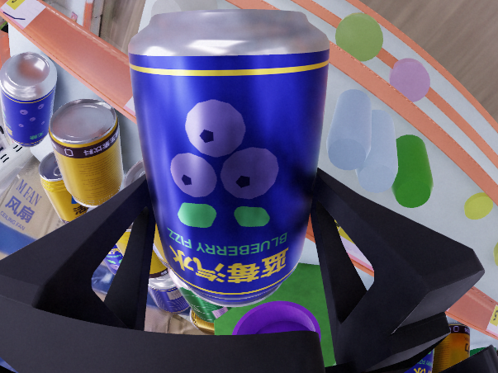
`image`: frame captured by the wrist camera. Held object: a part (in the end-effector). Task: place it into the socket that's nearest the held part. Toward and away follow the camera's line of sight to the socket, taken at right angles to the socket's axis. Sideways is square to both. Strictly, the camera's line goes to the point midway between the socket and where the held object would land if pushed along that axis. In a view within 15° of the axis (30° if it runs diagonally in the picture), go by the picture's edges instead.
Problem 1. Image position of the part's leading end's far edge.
(218, 230)
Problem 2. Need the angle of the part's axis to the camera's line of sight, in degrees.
39 degrees
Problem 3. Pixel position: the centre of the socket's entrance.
(274, 338)
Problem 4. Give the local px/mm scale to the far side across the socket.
1.0
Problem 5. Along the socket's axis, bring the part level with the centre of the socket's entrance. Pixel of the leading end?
(273, 339)
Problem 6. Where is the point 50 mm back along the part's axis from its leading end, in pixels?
(231, 184)
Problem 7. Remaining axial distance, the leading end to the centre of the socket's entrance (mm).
116.9 mm
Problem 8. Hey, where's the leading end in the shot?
(233, 263)
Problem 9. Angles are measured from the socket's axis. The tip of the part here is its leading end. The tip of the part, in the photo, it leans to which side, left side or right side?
left
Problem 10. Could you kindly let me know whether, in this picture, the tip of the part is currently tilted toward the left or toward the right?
The tip is tilted toward the left.
